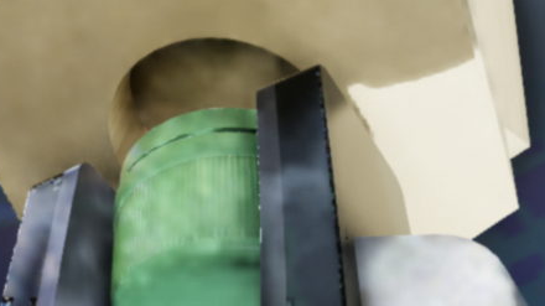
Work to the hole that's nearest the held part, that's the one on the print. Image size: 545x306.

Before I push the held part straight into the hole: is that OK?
No. Swing the held part's back end 12° left and 9° closer to the camera, pivoting on its leading end. Move the held part 1.9 mm left. Then push it straight in.

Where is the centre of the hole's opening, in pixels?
(220, 138)

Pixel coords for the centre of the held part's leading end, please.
(226, 181)

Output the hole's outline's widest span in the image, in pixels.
230 px

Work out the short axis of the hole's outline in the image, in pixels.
186 px

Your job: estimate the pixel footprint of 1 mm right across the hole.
7.9

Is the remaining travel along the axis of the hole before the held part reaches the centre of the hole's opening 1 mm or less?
No

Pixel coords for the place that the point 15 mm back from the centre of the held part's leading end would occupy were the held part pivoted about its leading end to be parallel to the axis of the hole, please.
(204, 268)

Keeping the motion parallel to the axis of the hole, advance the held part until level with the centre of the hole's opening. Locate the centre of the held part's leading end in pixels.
(235, 142)
